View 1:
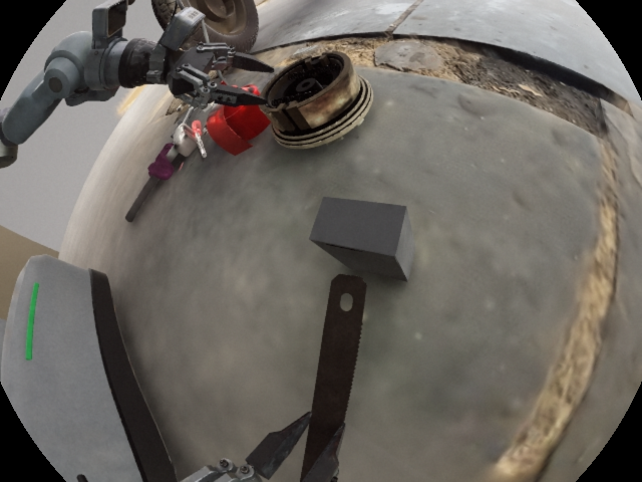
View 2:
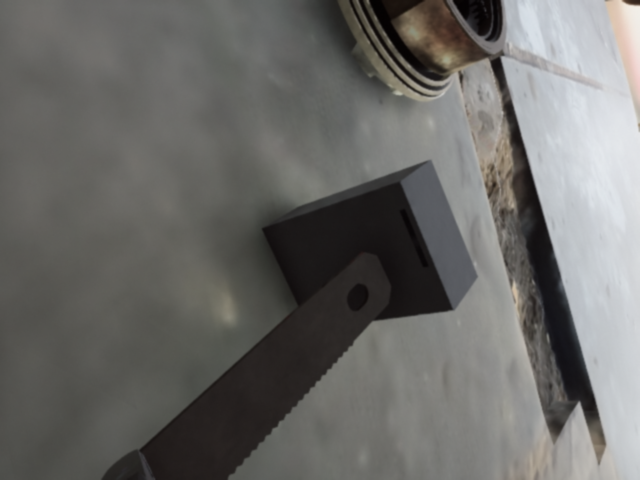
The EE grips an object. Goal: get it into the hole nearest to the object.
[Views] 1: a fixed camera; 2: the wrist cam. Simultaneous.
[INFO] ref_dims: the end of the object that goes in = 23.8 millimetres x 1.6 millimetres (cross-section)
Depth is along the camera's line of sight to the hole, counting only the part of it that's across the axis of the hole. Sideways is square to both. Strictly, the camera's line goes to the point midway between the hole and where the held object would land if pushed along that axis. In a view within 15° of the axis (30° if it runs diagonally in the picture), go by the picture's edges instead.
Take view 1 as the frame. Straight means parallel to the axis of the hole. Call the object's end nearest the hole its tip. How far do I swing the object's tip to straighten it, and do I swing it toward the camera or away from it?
8°, away from the camera
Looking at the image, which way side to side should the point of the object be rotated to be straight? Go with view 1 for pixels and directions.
Right
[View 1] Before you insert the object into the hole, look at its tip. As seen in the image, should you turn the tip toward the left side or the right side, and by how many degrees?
The right side, 10 degrees
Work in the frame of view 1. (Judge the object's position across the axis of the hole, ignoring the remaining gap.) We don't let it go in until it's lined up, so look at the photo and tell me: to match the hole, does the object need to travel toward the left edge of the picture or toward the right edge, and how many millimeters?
Toward the left edge, 8.9 mm
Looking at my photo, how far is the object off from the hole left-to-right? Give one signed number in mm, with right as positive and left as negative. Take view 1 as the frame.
+8.9 mm
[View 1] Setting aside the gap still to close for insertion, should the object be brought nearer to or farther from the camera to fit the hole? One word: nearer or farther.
nearer
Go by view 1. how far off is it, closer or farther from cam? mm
farther, 7.0 mm
